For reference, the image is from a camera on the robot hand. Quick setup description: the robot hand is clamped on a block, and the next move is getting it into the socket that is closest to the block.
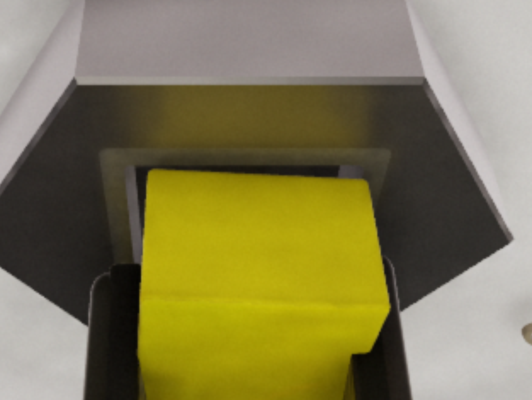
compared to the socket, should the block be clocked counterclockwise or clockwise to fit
counterclockwise

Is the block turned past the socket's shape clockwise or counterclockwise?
clockwise

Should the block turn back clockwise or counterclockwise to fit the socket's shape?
counterclockwise

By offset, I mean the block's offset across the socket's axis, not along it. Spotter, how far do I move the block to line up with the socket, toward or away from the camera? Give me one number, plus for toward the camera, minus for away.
-2.1 mm

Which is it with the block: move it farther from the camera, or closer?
Move it farther from the camera, 2.1 mm.

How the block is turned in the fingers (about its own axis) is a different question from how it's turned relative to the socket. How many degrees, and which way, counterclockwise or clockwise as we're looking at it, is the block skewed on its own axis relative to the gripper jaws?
7 degrees clockwise

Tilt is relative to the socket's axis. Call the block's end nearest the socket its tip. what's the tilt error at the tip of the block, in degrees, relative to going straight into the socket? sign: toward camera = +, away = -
-2°
